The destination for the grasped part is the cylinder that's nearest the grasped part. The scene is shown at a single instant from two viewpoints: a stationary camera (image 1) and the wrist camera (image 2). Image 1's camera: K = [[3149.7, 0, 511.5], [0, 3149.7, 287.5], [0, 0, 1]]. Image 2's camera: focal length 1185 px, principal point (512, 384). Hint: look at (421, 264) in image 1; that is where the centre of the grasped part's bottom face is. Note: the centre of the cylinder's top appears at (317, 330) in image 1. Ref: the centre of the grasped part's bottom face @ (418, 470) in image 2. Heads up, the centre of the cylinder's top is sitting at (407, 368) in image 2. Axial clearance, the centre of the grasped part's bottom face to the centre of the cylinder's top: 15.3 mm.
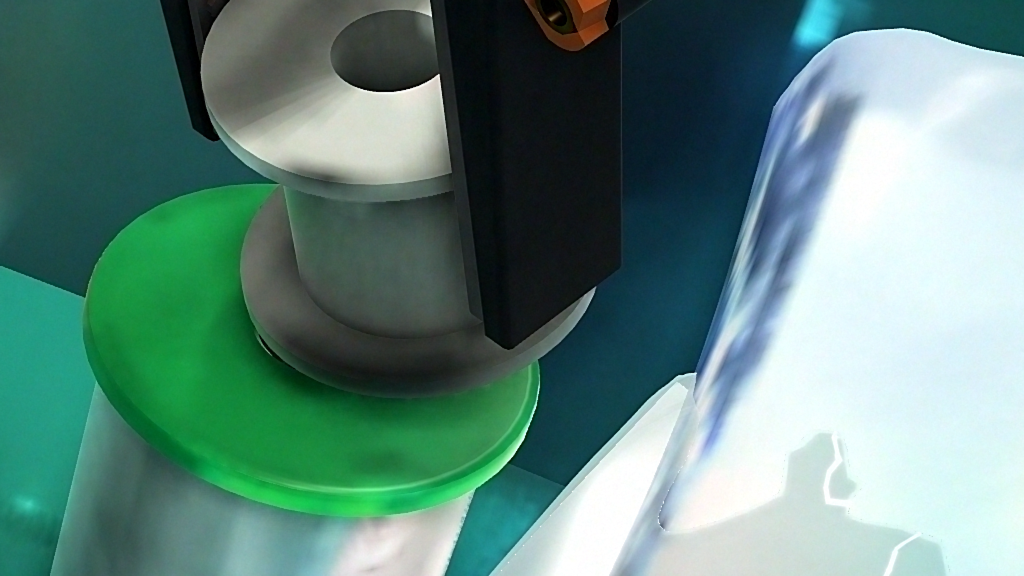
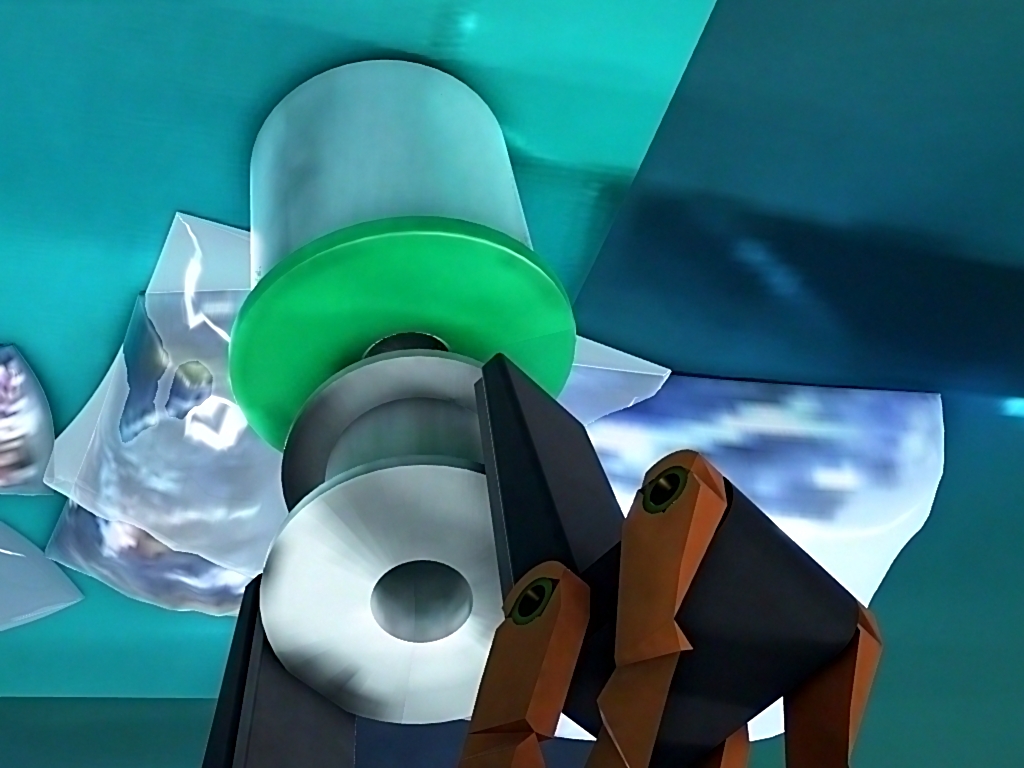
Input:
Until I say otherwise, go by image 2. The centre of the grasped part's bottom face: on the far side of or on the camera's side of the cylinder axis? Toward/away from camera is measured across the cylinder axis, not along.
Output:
Far side
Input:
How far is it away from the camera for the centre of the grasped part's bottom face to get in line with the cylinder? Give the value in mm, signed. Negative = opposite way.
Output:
-11.4
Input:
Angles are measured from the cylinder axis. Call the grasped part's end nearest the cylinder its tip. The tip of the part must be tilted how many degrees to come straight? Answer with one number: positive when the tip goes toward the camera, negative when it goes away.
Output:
+19°
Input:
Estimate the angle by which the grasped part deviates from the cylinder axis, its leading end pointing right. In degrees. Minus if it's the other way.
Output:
4
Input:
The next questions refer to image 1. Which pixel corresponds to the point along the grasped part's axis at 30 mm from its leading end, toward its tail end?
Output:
(399, 105)
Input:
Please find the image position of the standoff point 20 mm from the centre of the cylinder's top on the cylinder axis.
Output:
(347, 223)
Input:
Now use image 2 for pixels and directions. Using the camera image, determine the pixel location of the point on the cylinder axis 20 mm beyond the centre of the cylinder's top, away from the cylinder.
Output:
(420, 448)
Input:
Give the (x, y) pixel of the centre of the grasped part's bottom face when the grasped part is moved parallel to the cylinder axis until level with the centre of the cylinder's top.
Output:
(408, 410)
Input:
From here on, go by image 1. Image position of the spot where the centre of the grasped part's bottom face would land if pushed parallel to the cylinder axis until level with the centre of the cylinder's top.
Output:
(397, 345)
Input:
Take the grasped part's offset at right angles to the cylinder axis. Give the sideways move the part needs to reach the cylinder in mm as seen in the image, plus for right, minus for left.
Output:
-11.3 mm
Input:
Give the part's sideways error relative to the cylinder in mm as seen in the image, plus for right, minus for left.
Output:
+11.3 mm
